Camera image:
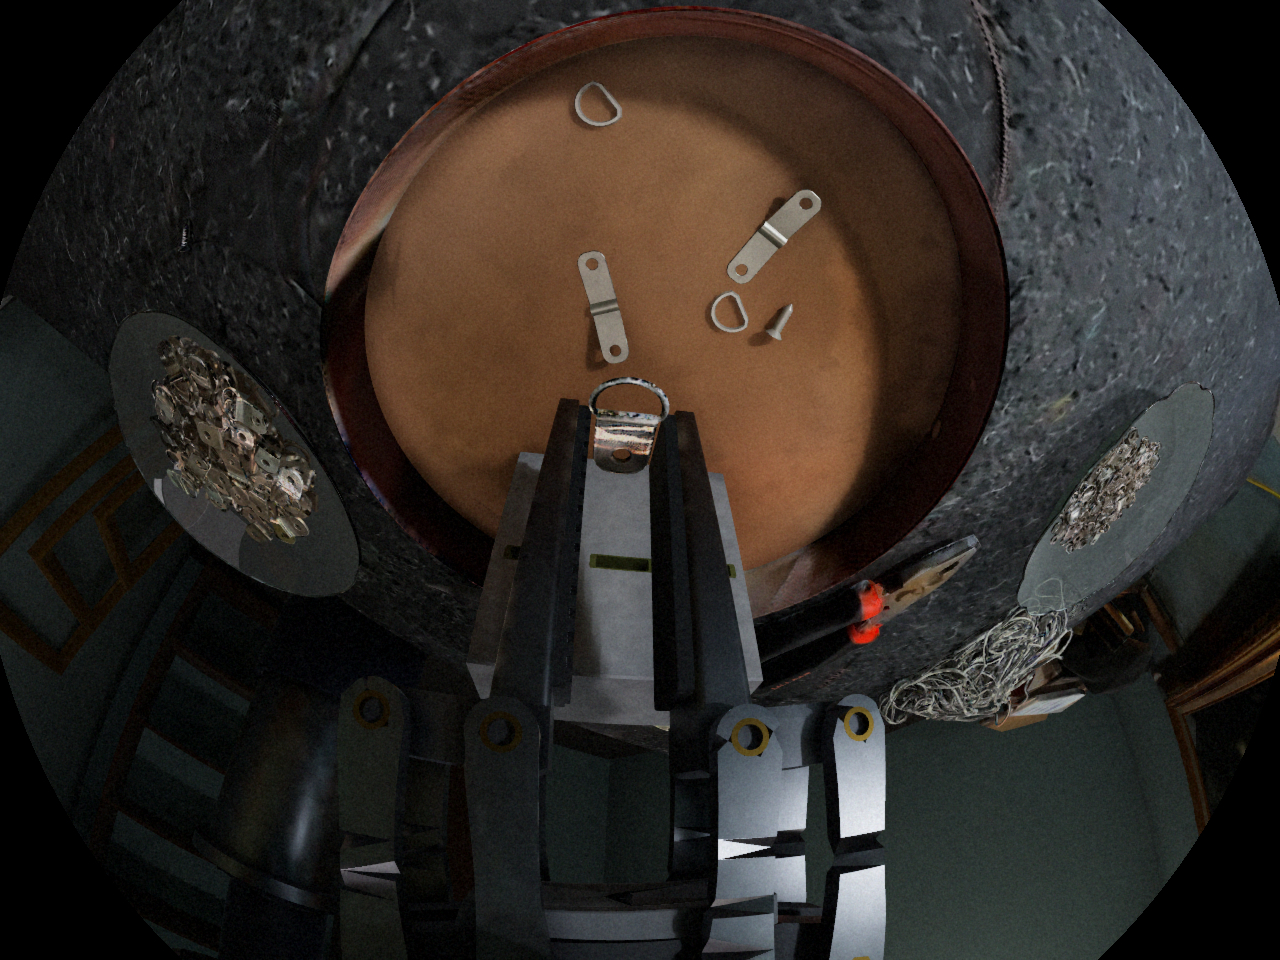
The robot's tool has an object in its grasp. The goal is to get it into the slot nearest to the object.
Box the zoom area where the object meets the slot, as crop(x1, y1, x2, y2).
crop(430, 310, 750, 630)
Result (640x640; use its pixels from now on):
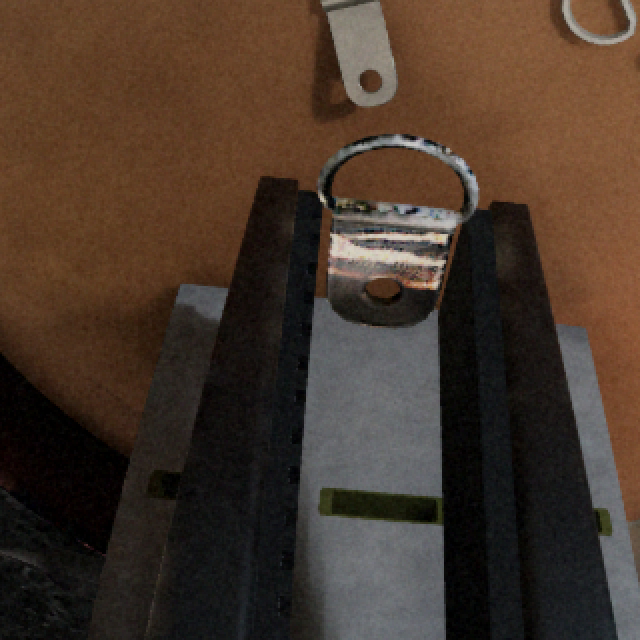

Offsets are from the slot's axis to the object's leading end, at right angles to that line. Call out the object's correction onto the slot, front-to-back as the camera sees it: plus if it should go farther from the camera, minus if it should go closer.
-3.6 mm

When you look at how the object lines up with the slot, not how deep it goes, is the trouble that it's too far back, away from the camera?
Yes

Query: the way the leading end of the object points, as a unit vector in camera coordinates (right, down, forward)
[-0.14, 0.66, 0.74]

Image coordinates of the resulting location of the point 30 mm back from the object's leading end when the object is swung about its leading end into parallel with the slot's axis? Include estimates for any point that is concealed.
(408, 121)

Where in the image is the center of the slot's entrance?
(384, 506)

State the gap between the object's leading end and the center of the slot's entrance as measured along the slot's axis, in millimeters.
32.3 mm

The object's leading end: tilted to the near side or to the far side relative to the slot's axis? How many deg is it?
Far side, 7°

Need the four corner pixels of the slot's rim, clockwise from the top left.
(331, 490), (437, 499), (437, 522), (330, 513)

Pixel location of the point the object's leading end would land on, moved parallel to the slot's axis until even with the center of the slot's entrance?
(353, 482)

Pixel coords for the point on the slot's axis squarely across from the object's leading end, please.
(414, 350)
